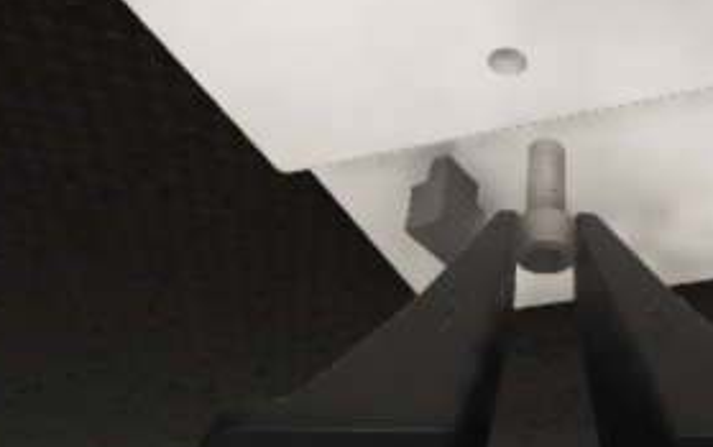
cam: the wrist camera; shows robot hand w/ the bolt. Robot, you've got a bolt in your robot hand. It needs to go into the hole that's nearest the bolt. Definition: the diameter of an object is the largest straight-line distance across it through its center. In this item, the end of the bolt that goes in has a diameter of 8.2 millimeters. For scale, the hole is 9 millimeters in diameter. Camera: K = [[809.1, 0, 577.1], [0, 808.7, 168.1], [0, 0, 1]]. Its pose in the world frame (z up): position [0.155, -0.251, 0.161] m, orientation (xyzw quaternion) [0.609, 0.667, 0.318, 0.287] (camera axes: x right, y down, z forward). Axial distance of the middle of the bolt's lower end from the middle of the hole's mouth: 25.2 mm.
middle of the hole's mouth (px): (507, 62)
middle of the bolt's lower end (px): (546, 150)
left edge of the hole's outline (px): (488, 61)
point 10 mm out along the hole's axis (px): (505, 92)
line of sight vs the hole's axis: 43°
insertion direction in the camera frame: [0.00, -0.77, 0.63]
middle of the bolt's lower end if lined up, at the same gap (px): (501, 142)
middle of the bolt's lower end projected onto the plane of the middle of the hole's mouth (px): (548, 71)

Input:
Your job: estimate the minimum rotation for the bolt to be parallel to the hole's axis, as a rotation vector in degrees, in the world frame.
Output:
[1, 0, 0]

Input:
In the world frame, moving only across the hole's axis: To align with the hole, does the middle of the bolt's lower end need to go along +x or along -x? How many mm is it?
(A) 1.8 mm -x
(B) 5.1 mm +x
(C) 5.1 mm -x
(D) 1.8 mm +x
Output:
A

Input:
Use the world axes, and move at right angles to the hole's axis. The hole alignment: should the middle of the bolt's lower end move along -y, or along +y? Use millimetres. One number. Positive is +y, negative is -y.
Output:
-9.9

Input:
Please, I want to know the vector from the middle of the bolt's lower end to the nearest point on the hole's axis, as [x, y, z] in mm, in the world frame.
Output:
[-1.8, -9.9, 0.0]

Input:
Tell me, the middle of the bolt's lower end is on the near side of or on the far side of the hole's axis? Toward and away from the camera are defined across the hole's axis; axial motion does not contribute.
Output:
far side
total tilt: 1°
